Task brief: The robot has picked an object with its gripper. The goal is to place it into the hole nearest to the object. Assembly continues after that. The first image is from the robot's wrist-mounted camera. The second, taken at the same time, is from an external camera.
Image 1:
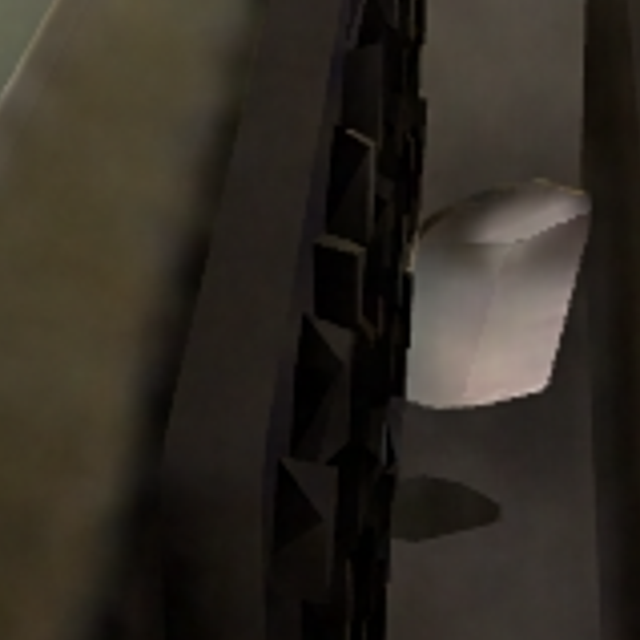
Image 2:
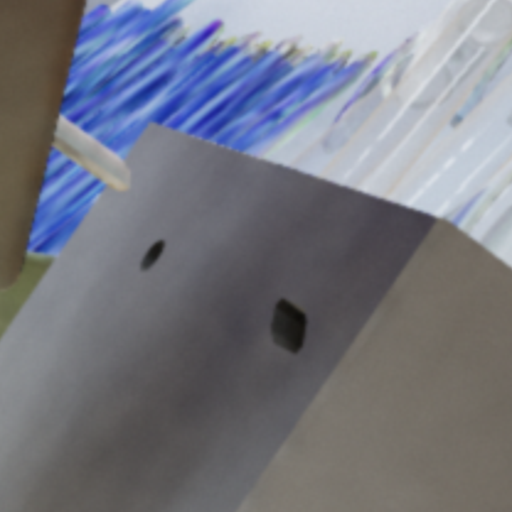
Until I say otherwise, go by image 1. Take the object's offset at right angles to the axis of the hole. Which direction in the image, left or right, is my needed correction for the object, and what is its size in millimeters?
Left, 0.6 mm
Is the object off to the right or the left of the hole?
It's off to the right.
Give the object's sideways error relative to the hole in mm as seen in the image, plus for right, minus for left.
+0.6 mm
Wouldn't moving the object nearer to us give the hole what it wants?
No
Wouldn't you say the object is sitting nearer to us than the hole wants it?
Yes
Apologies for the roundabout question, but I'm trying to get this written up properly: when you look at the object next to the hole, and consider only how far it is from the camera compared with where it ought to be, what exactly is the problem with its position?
It's too close to the camera
